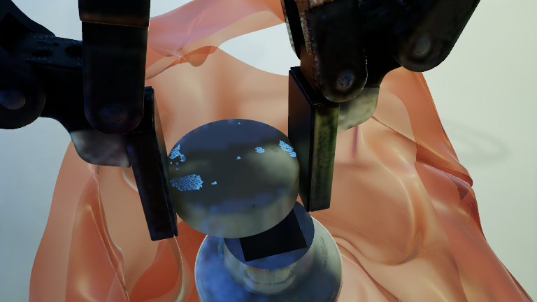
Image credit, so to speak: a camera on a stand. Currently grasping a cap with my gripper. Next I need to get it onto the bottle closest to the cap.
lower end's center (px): x=235, y=185
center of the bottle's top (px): x=268, y=228

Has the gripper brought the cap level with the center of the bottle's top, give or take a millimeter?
no
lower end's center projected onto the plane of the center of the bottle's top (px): x=238, y=223
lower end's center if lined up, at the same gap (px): x=268, y=190

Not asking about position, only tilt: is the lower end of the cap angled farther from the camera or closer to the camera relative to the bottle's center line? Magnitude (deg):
2° closer

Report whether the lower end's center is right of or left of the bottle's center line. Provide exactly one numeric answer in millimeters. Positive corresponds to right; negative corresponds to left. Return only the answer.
-10

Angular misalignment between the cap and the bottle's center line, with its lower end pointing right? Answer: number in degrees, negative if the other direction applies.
0

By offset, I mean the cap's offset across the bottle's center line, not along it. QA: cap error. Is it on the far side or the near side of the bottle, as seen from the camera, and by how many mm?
Far side, 3 mm

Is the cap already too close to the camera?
No
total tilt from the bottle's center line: 2°
